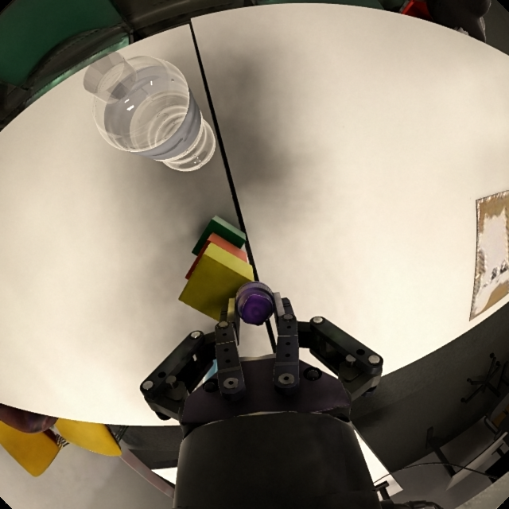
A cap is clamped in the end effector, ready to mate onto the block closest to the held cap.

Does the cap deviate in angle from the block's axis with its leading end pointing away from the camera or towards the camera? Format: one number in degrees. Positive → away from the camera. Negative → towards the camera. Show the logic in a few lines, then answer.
Leading end at (254, 299)
20 mm back along its center line: (255, 307)
If it were straight, that would be at (256, 309)
The difference has a component of 1.8 px towards the camera
At about 1.17 px/mm, that's 1.8 / 1.17 = 1.5 mm
Its rear end leans asin(1.5 / 20) = 4° that way, so its leading end points away from the camera
Answer: 4

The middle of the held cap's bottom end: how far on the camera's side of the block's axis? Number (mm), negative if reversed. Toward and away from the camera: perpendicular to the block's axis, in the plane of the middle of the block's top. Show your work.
Leading end at (254, 299), block at (215, 291)
Gap along the axis ≈ 5.5 mm
Pushed straight on, it lands at (254, 296)
Its miss has a component of 1.8 px away from the camera
Scale that way ≈ 1.07 px/mm
Offset = 1.8 / 1.07 = 1.7 mm
Answer: -1.7

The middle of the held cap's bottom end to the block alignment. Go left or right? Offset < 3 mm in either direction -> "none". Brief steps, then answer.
Leading end at (254, 299), block at (215, 291)
Gap along the axis ≈ 5.5 mm
Pushed straight on, it lands at (254, 296)
Its miss has a component of 39.7 px right
Scale that way ≈ 1.17 px/mm
Offset = 39.7 / 1.17 = 33.9 mm
Answer: left

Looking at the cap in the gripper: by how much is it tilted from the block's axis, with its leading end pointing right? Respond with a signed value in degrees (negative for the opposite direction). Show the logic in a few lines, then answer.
Leading end at (254, 299)
20 mm back along its center line: (255, 307)
If it were straight, that would be at (256, 309)
The difference has a component of 0.8 px left
At about 1.31 px/mm, that's 0.8 / 1.31 = 0.6 mm
Its rear end leans asin(0.6 / 20) = 2° that way, so its leading end points right
Answer: 2
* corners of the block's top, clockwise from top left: (203, 252), (255, 282), (226, 326), (177, 299)
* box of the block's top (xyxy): [177, 252, 255, 326]
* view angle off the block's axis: 24°
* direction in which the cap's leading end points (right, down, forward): [-0.02, -0.16, 0.99]
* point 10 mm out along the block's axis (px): (213, 296)
